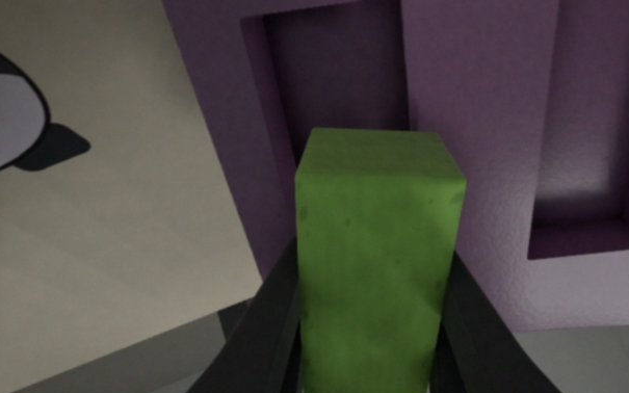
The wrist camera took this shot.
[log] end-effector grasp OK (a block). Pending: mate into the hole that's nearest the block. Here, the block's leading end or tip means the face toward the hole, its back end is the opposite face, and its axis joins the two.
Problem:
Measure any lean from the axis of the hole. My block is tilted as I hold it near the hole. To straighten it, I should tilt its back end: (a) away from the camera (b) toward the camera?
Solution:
a
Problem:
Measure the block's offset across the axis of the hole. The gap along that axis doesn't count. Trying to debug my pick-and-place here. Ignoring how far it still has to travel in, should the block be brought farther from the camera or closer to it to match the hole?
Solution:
Closer
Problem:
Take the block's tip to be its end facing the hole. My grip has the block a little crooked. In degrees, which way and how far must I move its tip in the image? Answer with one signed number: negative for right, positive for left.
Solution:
-4°
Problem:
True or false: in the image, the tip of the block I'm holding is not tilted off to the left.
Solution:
False
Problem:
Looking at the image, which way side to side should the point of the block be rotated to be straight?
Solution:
Right
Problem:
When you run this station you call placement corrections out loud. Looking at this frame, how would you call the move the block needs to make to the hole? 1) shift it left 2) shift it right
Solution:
1
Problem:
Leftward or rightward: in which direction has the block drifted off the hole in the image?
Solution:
Rightward
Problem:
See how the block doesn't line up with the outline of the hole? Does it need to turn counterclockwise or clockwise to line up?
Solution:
counterclockwise
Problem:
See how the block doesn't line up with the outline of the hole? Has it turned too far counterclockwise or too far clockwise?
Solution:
clockwise
